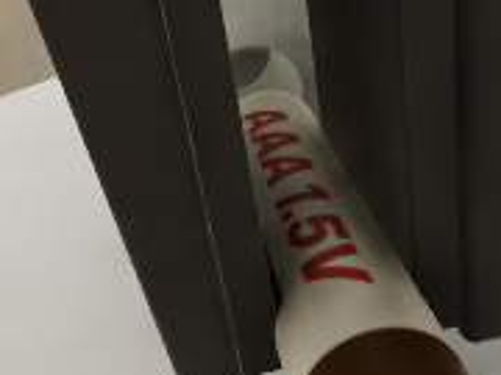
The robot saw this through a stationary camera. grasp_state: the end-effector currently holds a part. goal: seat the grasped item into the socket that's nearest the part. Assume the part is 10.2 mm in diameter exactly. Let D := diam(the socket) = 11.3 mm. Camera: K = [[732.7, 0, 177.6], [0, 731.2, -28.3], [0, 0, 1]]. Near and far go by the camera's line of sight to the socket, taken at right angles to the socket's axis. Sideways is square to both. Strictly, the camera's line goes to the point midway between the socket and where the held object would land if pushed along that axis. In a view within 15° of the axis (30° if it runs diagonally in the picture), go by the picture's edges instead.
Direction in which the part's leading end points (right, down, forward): [-0.08, -0.24, 0.97]
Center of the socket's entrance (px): (253, 94)
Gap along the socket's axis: 7.8 mm
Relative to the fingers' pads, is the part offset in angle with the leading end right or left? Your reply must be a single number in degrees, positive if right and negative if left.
0
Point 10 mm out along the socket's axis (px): (271, 126)
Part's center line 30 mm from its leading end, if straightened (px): (362, 313)
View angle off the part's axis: 29°
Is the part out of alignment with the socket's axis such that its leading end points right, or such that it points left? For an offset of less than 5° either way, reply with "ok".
ok
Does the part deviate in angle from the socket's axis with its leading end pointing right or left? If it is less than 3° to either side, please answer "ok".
ok
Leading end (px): (267, 134)
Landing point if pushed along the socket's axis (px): (253, 108)
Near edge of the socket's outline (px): (230, 52)
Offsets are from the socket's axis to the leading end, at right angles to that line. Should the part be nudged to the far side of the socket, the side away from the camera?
No
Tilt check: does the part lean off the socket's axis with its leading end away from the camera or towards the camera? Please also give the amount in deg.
Towards, 4°
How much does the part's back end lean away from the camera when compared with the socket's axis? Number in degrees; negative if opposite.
4
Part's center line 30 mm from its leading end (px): (359, 346)
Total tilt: 5°
